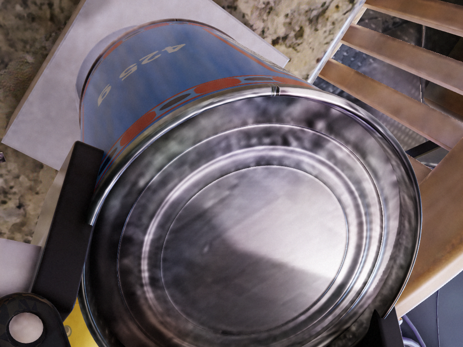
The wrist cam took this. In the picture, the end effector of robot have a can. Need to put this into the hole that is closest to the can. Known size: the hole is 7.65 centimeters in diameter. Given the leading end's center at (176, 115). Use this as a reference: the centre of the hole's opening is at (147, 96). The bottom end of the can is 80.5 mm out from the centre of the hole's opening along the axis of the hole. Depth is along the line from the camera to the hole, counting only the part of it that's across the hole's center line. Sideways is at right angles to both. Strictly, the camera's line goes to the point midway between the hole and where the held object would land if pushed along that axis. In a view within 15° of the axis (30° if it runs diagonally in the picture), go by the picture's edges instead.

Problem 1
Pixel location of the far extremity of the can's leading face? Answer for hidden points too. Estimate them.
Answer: (212, 189)
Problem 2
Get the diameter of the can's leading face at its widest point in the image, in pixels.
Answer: 187 px
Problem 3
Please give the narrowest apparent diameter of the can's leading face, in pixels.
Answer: 179 px
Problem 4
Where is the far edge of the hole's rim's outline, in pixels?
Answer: (176, 153)
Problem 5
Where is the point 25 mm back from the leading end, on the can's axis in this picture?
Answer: (187, 134)
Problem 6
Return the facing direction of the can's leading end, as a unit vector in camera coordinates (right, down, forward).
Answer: [-0.26, -0.38, 0.89]
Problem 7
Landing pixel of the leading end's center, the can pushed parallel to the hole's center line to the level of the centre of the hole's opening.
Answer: (151, 71)
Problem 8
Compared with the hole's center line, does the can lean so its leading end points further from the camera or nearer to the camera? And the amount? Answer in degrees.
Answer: further, 1°
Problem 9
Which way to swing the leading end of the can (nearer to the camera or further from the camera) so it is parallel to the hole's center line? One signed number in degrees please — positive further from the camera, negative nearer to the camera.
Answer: -1
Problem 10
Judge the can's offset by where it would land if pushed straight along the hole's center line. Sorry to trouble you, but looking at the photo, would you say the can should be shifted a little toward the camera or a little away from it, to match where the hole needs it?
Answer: away
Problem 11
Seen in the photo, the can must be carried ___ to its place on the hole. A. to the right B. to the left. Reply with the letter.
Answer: B
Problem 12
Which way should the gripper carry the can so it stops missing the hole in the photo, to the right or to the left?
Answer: It should carry it to the left.
